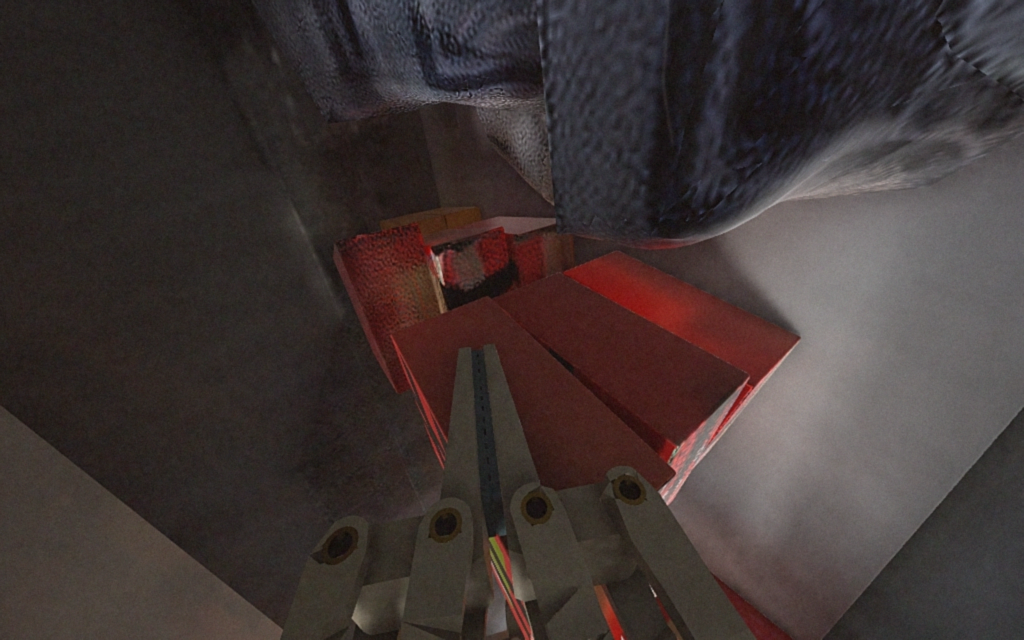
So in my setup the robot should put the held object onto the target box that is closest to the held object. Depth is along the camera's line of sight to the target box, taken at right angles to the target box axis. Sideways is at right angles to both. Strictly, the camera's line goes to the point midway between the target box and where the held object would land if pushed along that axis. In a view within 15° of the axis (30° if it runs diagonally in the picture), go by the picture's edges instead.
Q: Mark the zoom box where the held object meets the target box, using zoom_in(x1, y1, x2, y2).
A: zoom_in(400, 120, 840, 560)
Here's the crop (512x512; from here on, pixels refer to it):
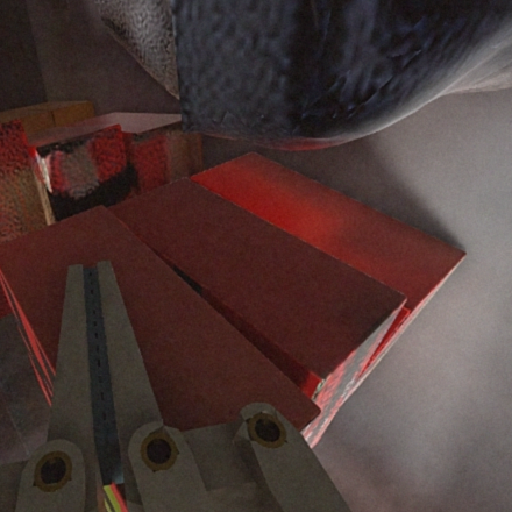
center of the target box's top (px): (176, 357)
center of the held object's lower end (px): (174, 361)
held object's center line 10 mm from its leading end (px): (157, 372)
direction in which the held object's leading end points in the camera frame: [0.84, -0.37, 0.41]
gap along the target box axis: 4.7 mm
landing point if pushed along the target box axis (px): (181, 356)
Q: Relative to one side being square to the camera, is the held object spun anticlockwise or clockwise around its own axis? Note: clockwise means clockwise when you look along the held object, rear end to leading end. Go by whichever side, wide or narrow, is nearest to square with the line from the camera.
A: anticlockwise
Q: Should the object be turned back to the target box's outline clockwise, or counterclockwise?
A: counterclockwise
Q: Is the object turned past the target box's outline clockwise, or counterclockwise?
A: clockwise
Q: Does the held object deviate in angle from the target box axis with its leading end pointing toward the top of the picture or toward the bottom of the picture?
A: down
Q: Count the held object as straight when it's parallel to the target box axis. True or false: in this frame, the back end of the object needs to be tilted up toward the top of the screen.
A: False
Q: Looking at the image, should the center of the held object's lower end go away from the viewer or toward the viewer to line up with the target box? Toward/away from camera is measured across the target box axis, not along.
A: away
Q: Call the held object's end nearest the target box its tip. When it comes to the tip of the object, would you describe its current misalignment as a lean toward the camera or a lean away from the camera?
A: Toward
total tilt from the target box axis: 3°
